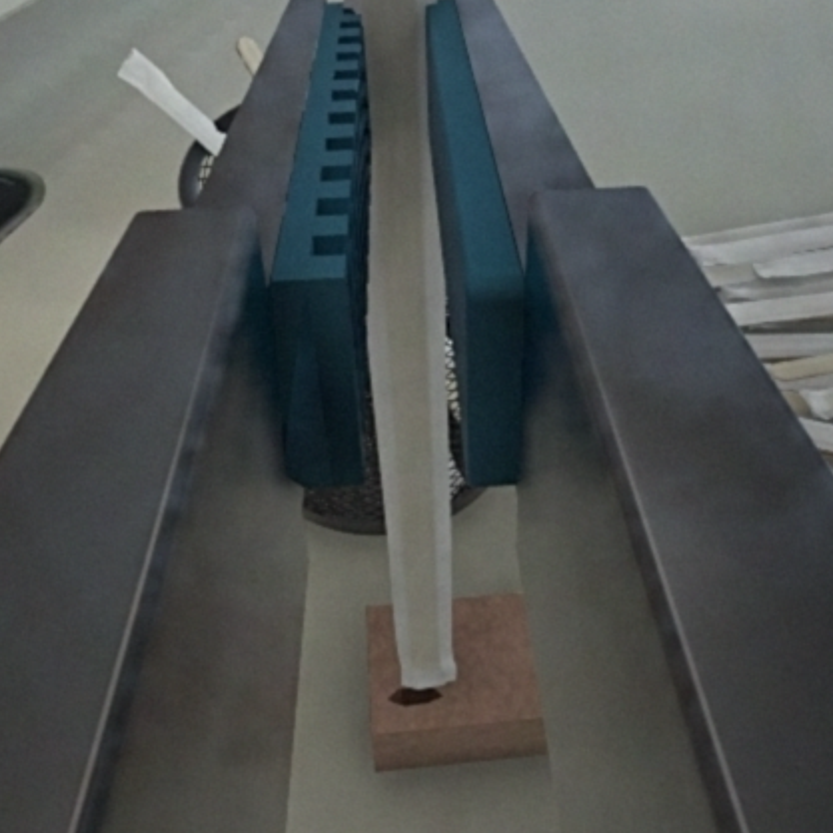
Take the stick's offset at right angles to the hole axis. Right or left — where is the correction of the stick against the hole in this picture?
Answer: Left
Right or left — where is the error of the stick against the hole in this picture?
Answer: Right
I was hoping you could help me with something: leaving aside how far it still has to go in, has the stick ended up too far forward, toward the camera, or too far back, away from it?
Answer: forward
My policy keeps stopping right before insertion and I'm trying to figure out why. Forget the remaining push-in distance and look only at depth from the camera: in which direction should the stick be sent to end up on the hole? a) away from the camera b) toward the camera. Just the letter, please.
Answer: a
